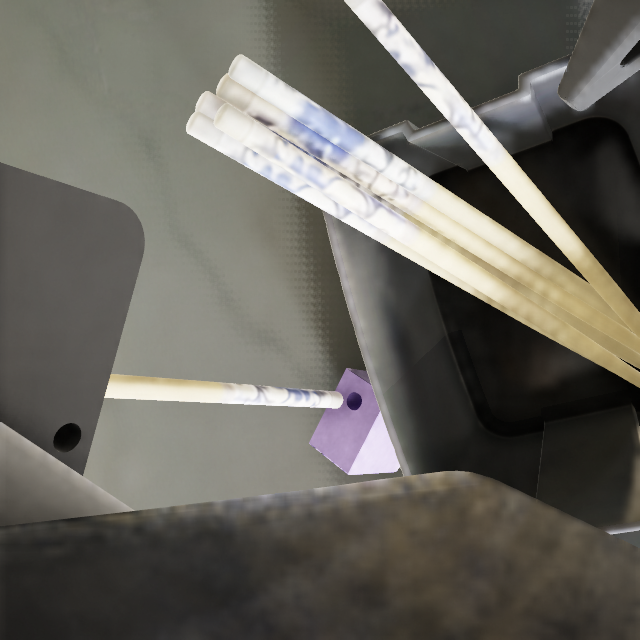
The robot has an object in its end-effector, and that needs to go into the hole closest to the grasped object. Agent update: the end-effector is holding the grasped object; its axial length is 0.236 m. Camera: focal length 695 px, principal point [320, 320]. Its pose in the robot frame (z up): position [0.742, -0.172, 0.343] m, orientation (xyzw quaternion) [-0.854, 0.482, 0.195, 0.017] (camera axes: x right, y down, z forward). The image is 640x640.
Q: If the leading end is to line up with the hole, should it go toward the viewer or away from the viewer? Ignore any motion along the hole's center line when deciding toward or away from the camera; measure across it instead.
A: Toward

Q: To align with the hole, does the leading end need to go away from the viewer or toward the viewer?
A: Toward

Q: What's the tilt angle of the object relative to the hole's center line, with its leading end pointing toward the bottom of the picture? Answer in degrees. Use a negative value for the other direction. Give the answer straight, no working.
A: -1

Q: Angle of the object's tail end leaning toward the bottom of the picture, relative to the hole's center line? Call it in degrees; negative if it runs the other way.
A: 1

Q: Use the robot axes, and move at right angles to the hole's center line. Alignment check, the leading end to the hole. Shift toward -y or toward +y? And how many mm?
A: -y, 6 mm

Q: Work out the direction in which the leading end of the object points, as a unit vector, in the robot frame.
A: [-0.09, -0.38, -0.92]

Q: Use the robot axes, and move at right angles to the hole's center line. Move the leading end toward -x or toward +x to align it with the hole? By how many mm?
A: +x, 4 mm

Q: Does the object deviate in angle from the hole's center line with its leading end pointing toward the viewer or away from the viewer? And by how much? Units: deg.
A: Toward, 1 degree

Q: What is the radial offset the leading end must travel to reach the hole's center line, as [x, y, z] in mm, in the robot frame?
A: [4.2, -5.8, 1.9]

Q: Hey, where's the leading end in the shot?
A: [337, 400]

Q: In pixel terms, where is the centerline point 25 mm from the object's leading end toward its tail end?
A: [303, 397]

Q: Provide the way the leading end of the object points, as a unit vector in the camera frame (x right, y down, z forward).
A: [0.59, 0.13, 0.80]

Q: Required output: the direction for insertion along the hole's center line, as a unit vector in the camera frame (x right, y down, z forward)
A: [0.58, 0.14, 0.80]

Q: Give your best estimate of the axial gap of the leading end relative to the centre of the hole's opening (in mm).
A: 2 mm

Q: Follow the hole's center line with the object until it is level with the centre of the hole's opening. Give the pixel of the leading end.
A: [340, 400]

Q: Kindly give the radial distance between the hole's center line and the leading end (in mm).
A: 7 mm
